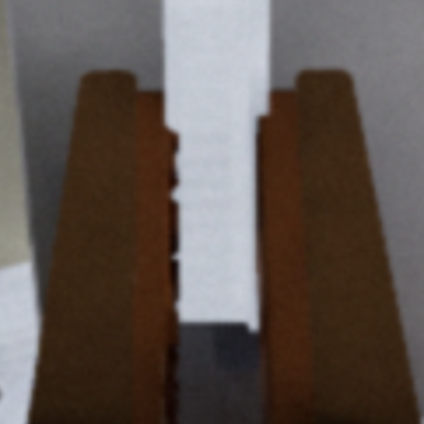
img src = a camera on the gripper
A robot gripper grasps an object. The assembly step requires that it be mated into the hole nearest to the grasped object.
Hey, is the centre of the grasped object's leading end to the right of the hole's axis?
No
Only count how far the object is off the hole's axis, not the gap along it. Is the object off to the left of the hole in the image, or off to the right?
It's off to the left.
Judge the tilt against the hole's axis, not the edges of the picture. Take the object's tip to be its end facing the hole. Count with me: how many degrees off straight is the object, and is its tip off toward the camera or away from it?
17 degrees, toward the camera.
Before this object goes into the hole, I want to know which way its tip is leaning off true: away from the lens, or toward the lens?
Toward the lens
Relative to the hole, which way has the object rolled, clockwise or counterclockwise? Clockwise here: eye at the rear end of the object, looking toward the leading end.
Clockwise
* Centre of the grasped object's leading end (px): [217, 312]
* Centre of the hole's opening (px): [273, 330]
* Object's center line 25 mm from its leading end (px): [216, 40]
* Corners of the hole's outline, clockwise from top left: [206, 303], [325, 287], [341, 358], [219, 374]
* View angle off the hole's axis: 36 degrees
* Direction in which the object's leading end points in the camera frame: [-0.02, 0.88, 0.47]
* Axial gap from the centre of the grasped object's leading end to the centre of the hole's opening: 2.0 mm
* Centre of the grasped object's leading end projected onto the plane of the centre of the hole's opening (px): [217, 328]
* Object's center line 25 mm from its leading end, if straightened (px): [216, 103]
